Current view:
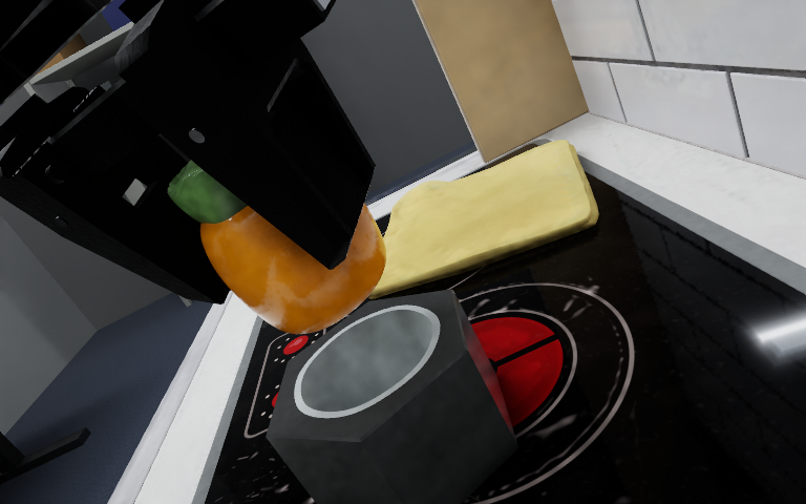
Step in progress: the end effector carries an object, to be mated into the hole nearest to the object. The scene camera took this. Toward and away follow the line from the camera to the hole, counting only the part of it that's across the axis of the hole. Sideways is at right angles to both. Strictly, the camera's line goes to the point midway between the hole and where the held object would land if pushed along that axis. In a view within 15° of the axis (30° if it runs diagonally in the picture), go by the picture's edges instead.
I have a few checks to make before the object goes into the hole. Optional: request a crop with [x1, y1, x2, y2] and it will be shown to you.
[270, 150, 560, 440]
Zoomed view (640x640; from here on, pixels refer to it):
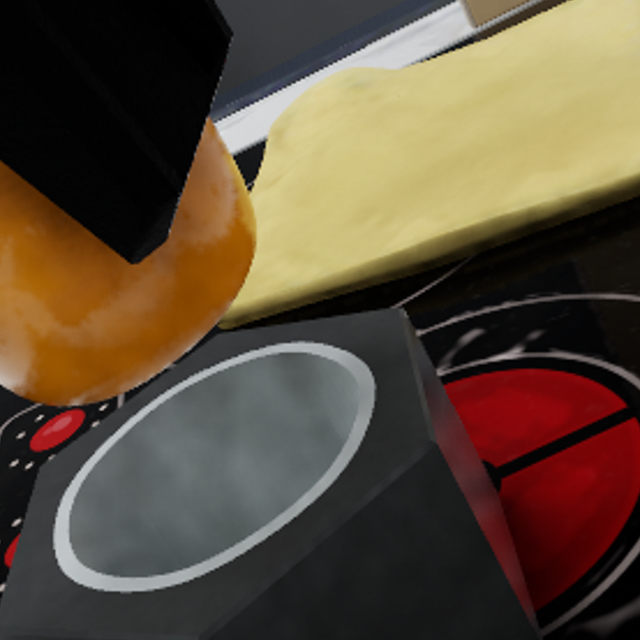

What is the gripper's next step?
Tilt the object's top 5 degrees right and 2 degrees farther from the camera, pivoting on its bottom. Move the object 2.0 mm left and 2.2 mm closer to the camera. Then guide it straight in.
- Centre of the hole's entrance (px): [210, 455]
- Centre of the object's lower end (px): [148, 321]
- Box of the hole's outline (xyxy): [68, 351, 359, 577]
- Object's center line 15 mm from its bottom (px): [75, 223]
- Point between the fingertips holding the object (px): [46, 214]
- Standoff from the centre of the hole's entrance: 17.9 mm
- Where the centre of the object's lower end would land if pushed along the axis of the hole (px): [219, 438]
